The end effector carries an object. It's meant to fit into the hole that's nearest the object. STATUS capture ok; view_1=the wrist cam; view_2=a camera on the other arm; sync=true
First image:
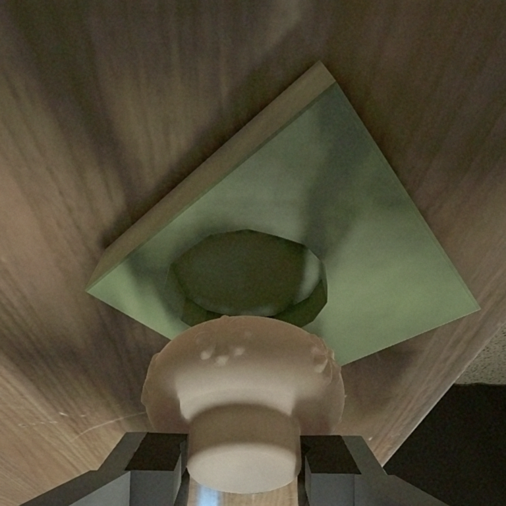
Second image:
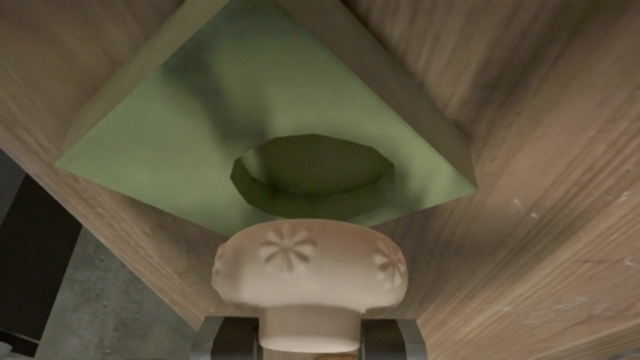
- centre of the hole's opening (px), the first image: (247, 295)
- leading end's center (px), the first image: (245, 367)
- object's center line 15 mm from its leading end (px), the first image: (244, 419)
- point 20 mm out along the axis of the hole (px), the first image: (247, 347)
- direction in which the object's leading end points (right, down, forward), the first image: [-0.01, -0.59, 0.81]
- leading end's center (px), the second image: (312, 246)
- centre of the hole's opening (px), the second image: (314, 185)
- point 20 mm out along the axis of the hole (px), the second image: (312, 243)
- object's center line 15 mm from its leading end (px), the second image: (310, 299)
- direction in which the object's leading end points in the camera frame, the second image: [0.03, -0.89, 0.46]
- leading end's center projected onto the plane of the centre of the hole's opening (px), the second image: (315, 177)
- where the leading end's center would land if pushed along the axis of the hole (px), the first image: (246, 305)
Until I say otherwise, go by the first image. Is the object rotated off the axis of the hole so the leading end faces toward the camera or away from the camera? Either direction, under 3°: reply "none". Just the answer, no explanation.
away
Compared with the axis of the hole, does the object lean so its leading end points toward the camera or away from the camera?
away
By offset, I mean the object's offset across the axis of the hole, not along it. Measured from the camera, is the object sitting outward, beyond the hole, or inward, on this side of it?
Outward
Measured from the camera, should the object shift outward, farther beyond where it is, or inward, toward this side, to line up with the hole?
Inward
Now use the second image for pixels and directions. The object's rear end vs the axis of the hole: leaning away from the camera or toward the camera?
away
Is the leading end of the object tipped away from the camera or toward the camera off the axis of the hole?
toward
